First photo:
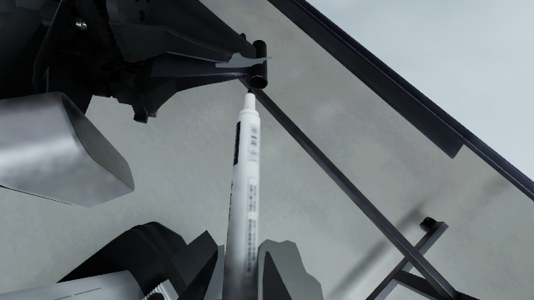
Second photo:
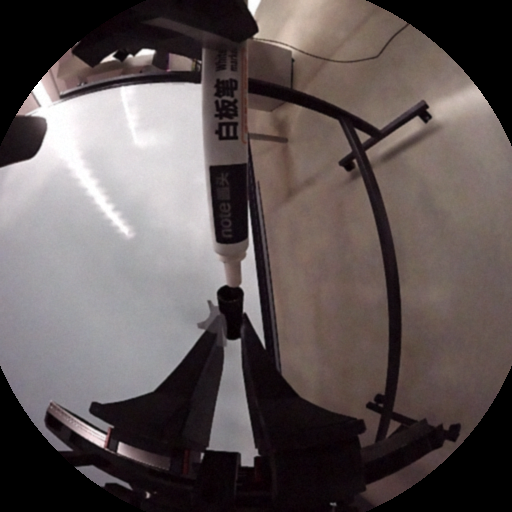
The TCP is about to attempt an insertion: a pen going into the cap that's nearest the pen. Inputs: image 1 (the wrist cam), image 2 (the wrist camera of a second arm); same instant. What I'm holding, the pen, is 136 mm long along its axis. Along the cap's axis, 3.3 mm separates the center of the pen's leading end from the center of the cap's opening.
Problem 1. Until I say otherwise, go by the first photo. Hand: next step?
Tilt the pen's rear end 3° to the far side, pivoting on its leading end. Shift the pen 4.9 mm right and 1.9 mm to the near side. Then slide it straight in.
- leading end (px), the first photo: [250, 88]
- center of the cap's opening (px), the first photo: [257, 83]
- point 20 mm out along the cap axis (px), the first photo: [256, 106]
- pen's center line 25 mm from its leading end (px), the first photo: [248, 117]
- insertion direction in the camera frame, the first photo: [0.01, -0.92, 0.40]
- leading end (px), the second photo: [235, 294]
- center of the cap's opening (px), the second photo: [230, 292]
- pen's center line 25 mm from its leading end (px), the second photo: [231, 250]
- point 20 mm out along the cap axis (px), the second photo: [229, 260]
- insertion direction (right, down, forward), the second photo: [-0.05, 0.85, 0.52]
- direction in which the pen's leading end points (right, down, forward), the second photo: [0.00, 0.85, 0.53]
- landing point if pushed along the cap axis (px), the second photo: [235, 299]
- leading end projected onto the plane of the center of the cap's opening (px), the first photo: [250, 84]
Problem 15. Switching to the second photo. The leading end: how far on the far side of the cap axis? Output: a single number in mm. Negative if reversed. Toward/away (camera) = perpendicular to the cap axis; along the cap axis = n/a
-4.6
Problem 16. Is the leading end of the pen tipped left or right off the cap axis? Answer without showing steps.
right
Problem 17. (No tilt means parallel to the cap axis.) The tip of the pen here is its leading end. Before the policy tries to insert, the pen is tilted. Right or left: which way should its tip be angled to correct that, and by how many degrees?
Left, 3 degrees
